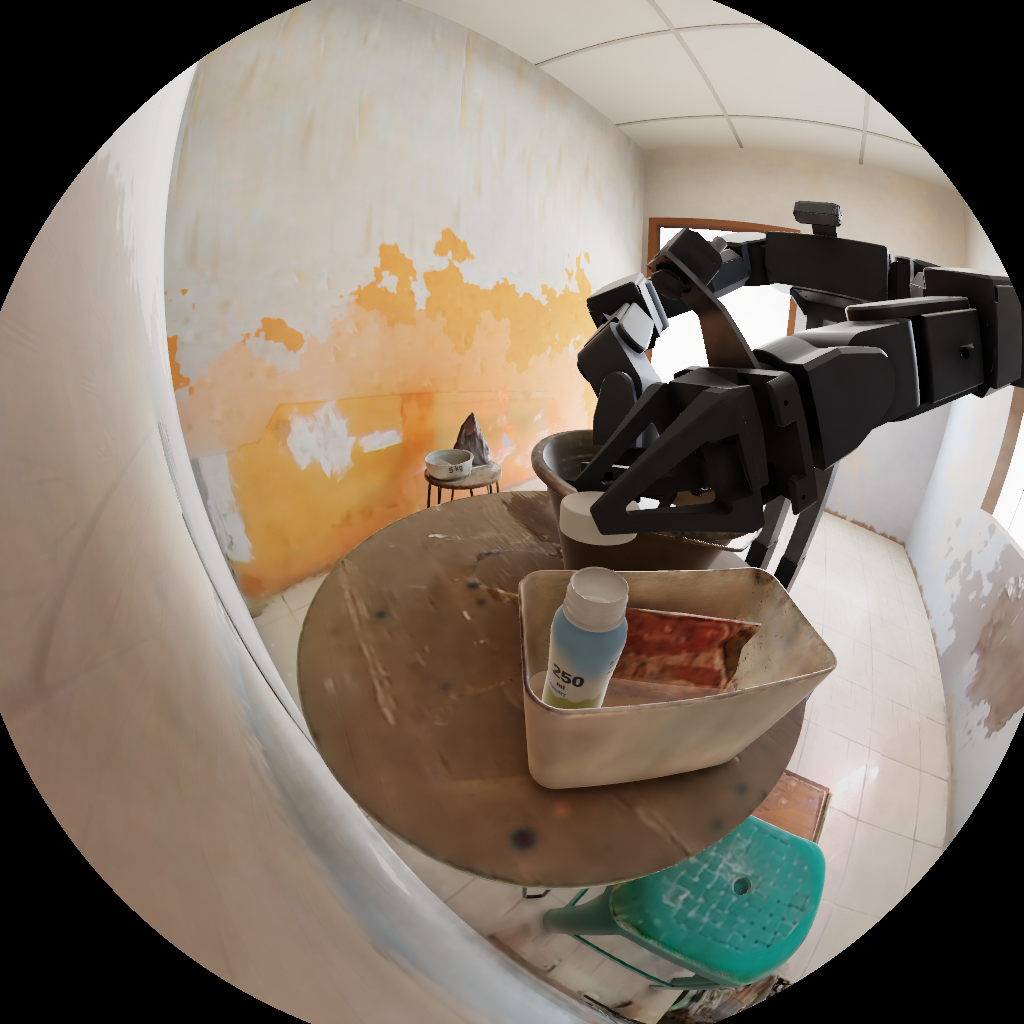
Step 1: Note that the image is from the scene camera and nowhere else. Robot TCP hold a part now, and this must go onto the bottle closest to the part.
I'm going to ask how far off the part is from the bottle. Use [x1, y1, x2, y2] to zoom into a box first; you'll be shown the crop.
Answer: [500, 480, 660, 640]
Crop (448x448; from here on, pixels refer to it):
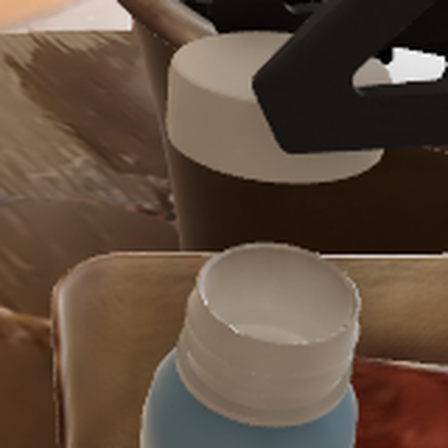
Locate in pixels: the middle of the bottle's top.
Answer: (279, 290)
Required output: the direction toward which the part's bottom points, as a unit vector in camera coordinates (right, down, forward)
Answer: [-0.01, 0.93, 0.36]
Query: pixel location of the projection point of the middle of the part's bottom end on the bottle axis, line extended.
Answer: (309, 135)
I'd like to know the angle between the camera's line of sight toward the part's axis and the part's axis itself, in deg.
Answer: 67
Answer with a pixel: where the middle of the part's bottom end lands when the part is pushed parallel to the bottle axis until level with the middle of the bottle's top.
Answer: (248, 291)
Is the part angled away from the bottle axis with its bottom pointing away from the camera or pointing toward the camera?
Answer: Toward
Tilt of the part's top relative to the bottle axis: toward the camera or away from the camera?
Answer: Away
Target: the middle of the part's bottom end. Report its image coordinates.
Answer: (275, 135)
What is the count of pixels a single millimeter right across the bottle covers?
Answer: 4.8
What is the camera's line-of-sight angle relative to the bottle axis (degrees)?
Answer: 52
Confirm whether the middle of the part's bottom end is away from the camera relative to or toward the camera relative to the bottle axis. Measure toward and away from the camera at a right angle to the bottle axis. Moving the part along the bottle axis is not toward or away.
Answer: Toward
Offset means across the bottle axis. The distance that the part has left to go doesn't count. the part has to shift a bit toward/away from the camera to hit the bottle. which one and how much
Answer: away, 2.2 mm
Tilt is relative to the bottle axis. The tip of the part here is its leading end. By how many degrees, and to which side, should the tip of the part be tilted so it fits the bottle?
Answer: 4° to the left
